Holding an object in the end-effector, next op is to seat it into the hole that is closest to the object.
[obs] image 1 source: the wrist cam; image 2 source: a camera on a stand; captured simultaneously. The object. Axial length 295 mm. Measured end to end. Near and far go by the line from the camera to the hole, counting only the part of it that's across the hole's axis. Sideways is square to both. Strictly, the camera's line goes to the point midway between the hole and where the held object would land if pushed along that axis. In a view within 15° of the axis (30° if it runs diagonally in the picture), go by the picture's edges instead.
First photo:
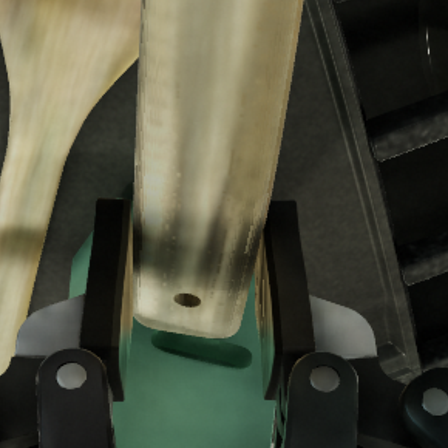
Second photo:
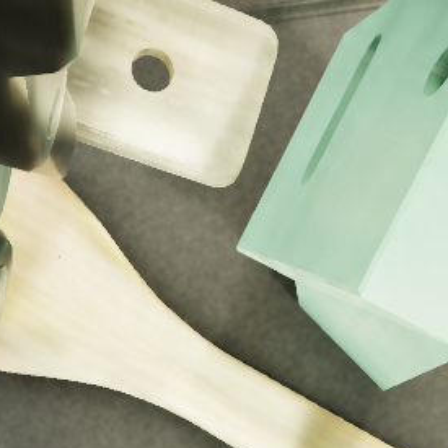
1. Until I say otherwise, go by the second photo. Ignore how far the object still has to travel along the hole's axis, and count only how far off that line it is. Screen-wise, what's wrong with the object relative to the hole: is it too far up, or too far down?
It's too far down on the screen.
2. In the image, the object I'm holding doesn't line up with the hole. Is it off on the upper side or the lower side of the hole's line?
lower
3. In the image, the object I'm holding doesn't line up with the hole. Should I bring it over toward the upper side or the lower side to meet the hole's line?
upper
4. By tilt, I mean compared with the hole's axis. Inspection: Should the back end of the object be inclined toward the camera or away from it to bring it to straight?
The back end should be inclined 7° away from the camera.
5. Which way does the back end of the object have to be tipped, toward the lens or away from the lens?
Away from the lens
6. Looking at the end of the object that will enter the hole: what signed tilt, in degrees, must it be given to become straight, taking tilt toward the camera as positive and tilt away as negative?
7°
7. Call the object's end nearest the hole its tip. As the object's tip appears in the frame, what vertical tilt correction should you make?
Tip tilted down
